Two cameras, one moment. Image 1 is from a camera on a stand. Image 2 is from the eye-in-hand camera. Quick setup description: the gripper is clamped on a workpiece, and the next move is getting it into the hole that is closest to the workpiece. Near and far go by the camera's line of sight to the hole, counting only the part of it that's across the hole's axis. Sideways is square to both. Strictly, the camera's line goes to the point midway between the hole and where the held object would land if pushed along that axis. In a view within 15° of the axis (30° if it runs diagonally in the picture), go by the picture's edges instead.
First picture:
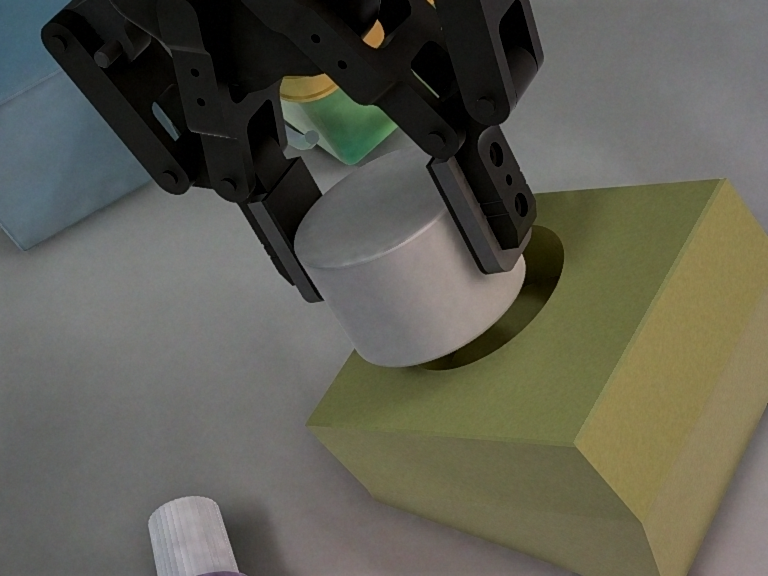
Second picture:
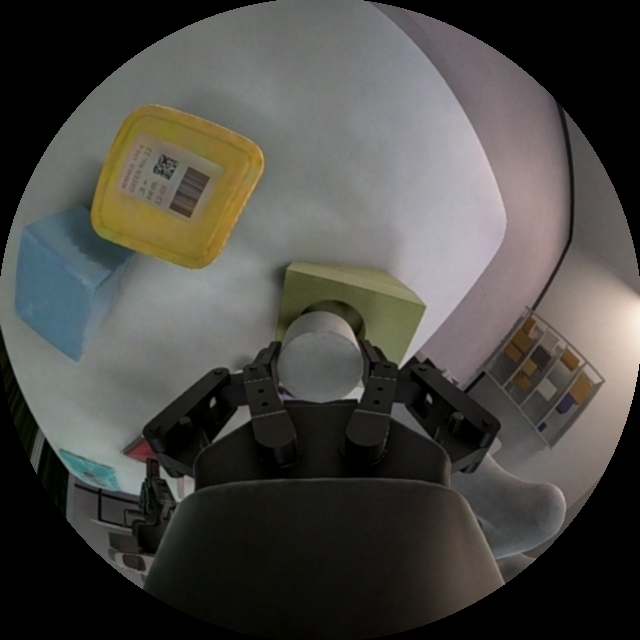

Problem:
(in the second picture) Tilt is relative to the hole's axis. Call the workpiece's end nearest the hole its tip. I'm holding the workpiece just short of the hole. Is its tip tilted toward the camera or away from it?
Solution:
Away from the camera.
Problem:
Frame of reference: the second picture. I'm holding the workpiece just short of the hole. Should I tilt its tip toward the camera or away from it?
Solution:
Toward the camera.
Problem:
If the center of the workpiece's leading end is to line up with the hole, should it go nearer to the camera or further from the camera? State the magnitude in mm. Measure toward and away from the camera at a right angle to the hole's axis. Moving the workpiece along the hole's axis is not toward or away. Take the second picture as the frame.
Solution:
nearer, 8 mm
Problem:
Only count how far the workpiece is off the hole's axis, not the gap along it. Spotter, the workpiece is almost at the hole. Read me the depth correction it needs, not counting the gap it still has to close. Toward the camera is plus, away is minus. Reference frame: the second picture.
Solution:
+8 mm
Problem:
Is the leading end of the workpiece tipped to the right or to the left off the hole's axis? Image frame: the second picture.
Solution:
left
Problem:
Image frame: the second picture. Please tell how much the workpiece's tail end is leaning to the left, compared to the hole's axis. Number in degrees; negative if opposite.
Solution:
-5
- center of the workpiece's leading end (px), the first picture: (439, 303)
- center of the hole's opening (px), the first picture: (481, 295)
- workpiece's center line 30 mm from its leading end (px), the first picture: (391, 222)
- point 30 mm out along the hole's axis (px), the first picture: (421, 224)
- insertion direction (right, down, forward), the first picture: [0.58, 0.66, 0.48]
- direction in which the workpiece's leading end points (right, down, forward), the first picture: [0.46, 0.75, 0.48]
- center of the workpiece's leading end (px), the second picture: (319, 344)
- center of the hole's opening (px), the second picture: (330, 332)
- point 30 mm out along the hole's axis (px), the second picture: (328, 355)
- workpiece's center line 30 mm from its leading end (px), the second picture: (320, 365)
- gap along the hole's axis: 7 mm
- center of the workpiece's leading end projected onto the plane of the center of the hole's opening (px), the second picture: (320, 340)
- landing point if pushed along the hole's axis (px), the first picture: (453, 319)
